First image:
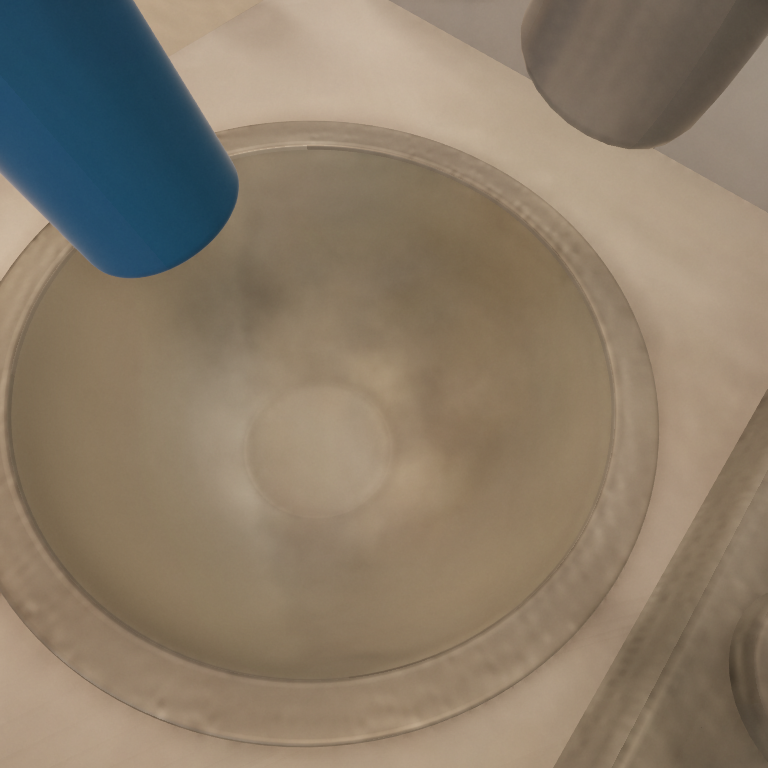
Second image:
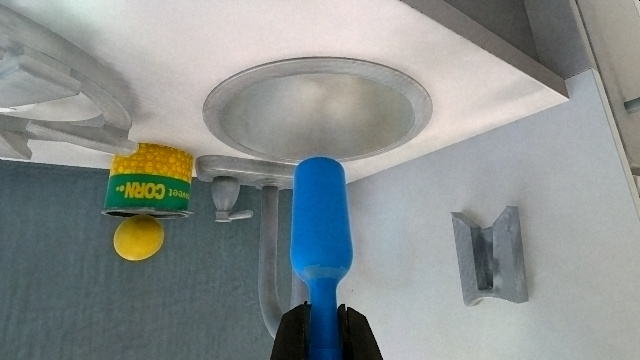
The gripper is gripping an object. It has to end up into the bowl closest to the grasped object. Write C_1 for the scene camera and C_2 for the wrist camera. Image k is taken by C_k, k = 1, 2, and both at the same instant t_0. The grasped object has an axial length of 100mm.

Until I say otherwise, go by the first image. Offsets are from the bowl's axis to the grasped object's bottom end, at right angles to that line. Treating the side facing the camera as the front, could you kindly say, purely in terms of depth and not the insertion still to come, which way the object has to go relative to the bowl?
Toward the front
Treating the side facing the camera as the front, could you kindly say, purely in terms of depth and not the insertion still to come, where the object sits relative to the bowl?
Behind it
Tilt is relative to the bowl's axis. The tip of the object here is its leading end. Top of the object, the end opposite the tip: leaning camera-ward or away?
Away
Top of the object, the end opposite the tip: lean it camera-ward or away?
Camera-ward
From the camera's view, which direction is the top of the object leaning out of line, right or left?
Left
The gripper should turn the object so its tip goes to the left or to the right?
So the tip goes to the left.
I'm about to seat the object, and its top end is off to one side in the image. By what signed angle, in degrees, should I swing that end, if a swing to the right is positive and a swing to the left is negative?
20°
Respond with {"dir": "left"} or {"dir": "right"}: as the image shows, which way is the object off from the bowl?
{"dir": "left"}
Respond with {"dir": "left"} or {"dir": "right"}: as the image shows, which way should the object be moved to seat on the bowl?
{"dir": "right"}
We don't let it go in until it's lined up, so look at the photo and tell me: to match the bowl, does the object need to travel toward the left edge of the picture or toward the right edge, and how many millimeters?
Toward the right edge, 27 mm
